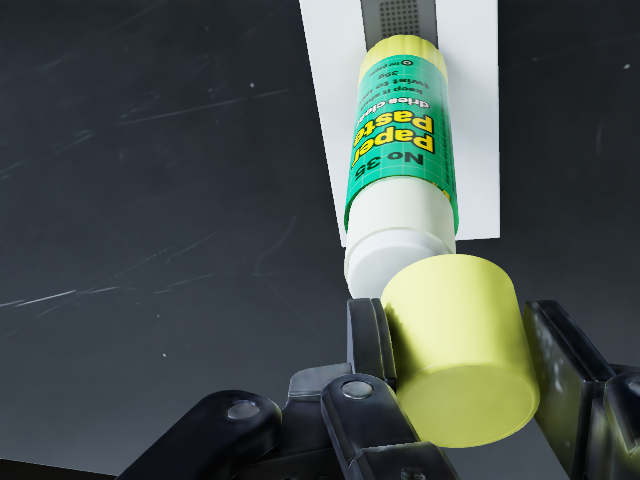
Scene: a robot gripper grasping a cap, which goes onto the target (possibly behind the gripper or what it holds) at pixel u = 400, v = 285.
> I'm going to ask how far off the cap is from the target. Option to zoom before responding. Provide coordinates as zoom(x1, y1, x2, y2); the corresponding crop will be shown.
zoom(270, 110, 640, 480)
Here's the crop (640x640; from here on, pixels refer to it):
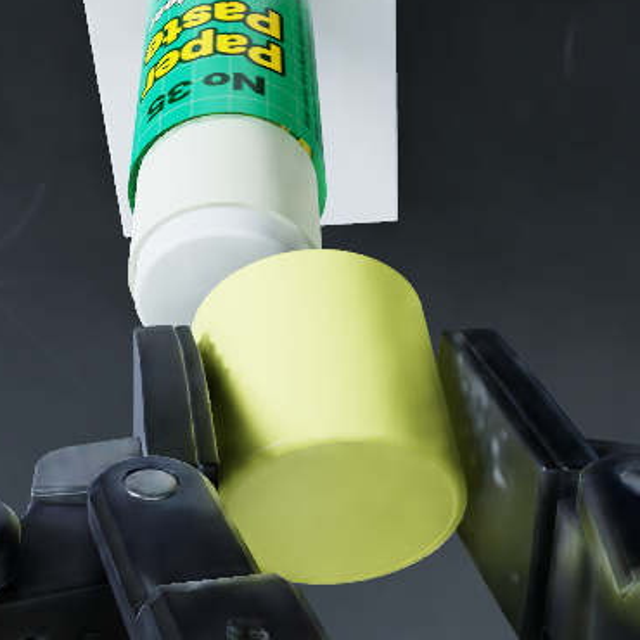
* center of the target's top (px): [224, 302]
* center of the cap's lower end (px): [306, 331]
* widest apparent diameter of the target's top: 185 px
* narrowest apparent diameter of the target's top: 137 px
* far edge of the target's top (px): [227, 369]
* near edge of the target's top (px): [221, 230]
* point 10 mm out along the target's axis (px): [224, 354]
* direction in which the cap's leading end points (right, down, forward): [0.00, -0.67, 0.74]
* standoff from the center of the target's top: 6 mm
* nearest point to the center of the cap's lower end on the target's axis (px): [224, 331]
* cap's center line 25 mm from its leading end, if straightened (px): [314, 477]
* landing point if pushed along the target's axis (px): [304, 303]
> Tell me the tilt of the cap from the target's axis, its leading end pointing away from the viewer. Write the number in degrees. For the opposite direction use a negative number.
-5
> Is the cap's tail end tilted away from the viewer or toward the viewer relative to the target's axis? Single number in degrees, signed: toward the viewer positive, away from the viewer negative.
-5
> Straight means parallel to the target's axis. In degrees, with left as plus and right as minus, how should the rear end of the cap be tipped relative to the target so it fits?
+5°
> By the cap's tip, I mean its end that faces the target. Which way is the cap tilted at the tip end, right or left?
Left
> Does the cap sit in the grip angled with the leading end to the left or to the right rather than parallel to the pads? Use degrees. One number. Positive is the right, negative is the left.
1
